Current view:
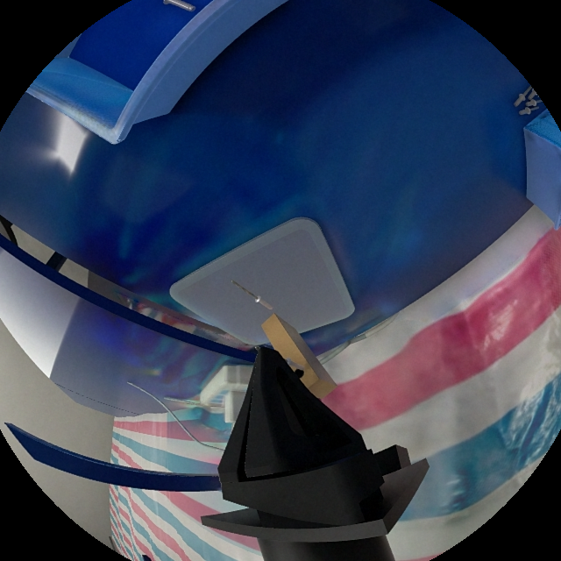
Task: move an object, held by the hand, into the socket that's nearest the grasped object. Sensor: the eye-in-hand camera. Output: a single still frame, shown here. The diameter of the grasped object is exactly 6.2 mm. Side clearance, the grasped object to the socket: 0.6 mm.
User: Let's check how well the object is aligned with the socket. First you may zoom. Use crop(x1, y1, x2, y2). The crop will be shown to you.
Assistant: crop(250, 330, 350, 430)
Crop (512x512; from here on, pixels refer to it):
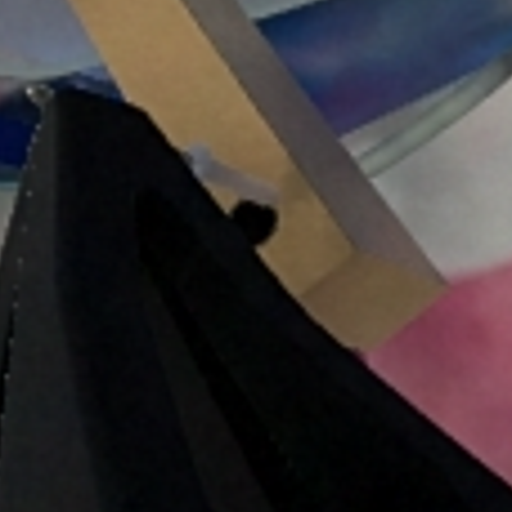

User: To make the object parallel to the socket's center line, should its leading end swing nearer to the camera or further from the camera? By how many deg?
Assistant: 12° further

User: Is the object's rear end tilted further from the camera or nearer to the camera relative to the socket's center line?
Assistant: further

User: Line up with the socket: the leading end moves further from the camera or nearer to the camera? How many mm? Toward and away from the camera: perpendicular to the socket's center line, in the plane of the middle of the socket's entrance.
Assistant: 3.3 mm further

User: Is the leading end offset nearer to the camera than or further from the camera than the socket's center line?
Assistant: nearer

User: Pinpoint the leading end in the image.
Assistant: (276, 199)

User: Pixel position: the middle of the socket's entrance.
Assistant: (251, 221)

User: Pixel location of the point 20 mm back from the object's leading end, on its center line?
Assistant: (181, 158)

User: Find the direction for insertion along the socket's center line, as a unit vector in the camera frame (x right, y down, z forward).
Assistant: [0.55, 0.53, 0.64]

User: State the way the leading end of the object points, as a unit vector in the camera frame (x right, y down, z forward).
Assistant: [0.69, 0.52, 0.50]

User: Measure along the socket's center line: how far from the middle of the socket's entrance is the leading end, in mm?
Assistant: 2.0 mm

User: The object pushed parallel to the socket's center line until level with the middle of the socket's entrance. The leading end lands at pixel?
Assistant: (282, 202)

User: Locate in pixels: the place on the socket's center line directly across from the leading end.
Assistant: (245, 219)

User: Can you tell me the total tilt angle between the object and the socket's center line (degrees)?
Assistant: 12
